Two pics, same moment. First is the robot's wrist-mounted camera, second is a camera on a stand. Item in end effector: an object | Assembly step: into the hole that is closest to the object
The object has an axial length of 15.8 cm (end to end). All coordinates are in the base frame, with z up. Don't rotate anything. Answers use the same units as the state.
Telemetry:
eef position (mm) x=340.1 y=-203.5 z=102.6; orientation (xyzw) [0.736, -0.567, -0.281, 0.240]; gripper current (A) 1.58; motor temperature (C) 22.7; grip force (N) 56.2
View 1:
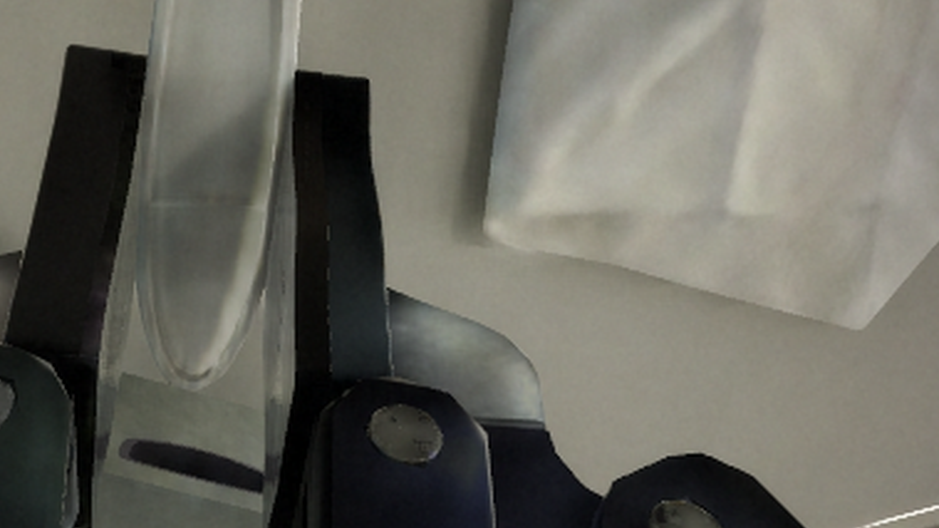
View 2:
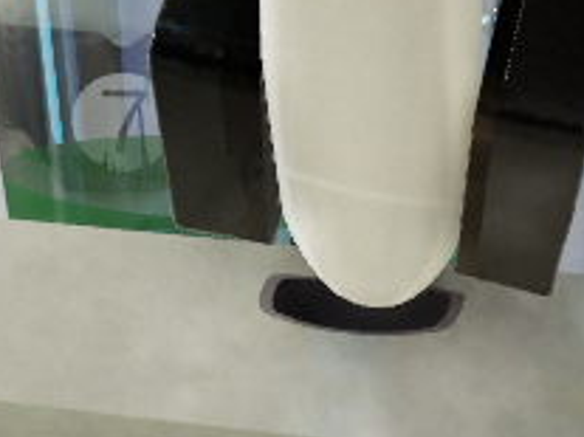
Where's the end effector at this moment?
x=340.1 y=-203.5 z=102.6
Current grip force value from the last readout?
56.2 N
